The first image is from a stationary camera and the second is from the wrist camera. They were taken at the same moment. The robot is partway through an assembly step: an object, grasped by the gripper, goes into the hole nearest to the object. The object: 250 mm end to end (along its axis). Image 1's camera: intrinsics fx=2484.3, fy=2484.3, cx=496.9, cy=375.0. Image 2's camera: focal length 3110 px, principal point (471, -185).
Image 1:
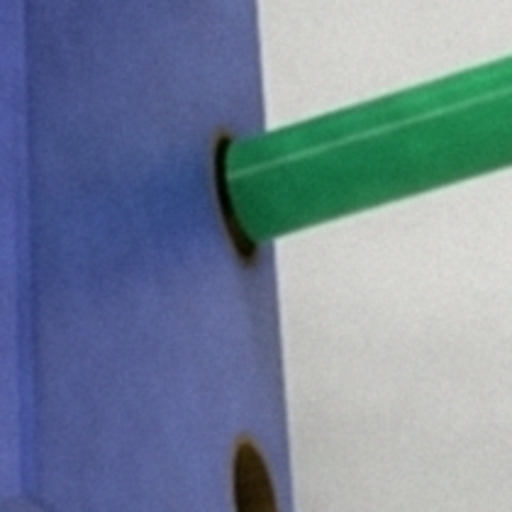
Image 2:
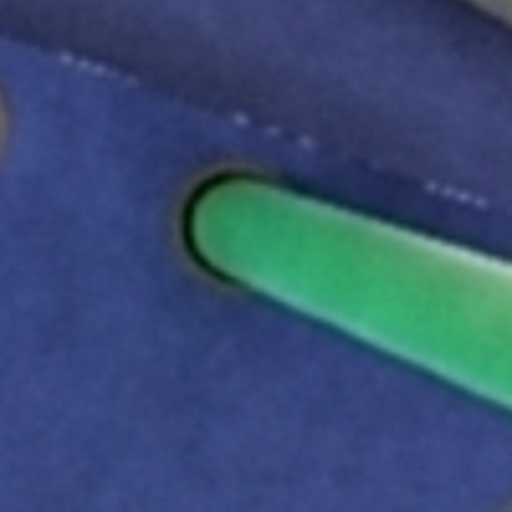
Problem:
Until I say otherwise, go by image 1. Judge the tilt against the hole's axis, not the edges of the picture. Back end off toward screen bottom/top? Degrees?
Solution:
Toward screen top, 3°

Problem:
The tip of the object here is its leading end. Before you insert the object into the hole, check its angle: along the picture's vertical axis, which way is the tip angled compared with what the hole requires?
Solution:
Down

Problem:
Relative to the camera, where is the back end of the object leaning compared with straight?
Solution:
Toward the camera

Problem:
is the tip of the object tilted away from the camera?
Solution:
yes
